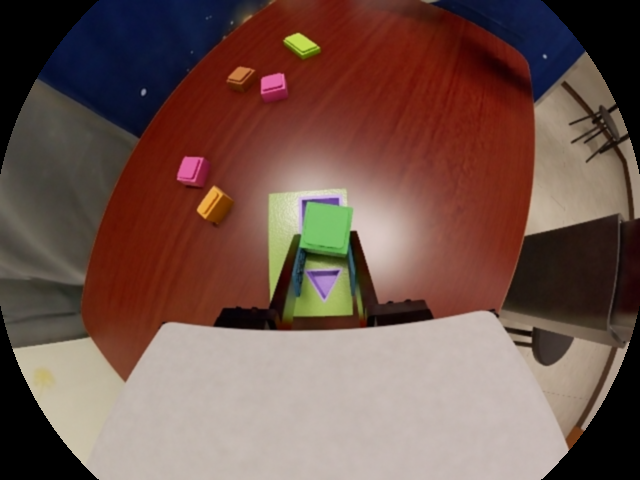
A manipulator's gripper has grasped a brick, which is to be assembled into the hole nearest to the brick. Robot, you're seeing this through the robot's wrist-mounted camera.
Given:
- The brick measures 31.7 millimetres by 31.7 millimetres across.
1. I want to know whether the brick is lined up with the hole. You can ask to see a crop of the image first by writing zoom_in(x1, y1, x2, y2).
zoom_in(260, 150, 410, 300)
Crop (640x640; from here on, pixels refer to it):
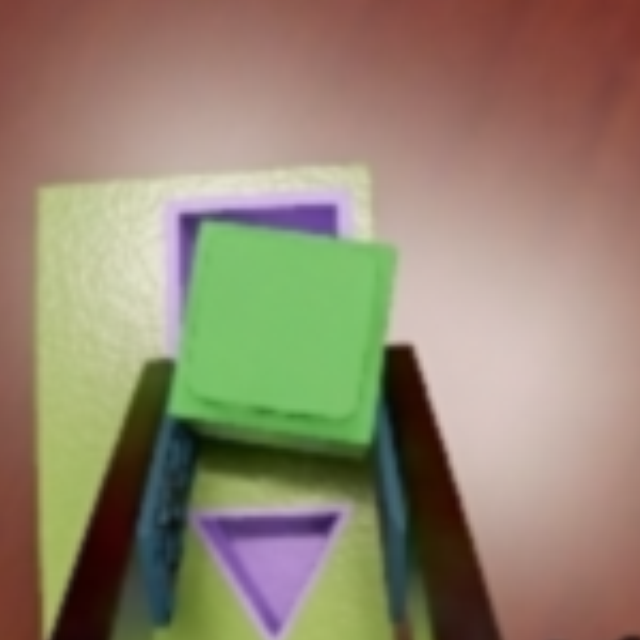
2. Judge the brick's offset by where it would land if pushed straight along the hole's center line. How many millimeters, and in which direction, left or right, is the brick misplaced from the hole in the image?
6.6 mm, right
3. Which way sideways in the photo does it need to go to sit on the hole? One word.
left
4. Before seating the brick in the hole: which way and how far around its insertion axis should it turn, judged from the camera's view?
counterclockwise 11°
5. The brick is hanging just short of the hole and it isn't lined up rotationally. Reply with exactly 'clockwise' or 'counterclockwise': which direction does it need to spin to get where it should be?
counterclockwise
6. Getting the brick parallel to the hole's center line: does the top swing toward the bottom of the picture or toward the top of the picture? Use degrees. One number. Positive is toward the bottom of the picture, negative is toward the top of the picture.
1
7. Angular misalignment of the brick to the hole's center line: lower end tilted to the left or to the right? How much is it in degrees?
0°
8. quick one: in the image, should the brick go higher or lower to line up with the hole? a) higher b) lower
a
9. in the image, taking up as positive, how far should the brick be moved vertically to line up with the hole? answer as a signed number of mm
+16.6 mm
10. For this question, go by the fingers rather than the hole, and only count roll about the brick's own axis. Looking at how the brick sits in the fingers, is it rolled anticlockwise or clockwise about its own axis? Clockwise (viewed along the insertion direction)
Clockwise
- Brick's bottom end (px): (293, 366)
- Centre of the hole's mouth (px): (260, 285)
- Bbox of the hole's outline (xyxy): [178, 203, 346, 369]
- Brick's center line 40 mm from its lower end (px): (283, 327)
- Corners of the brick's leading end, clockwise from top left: (226, 276), (385, 298), (363, 459), (200, 434)
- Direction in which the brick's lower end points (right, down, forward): [0.08, 0.13, 0.99]
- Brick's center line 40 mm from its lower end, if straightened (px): (283, 331)
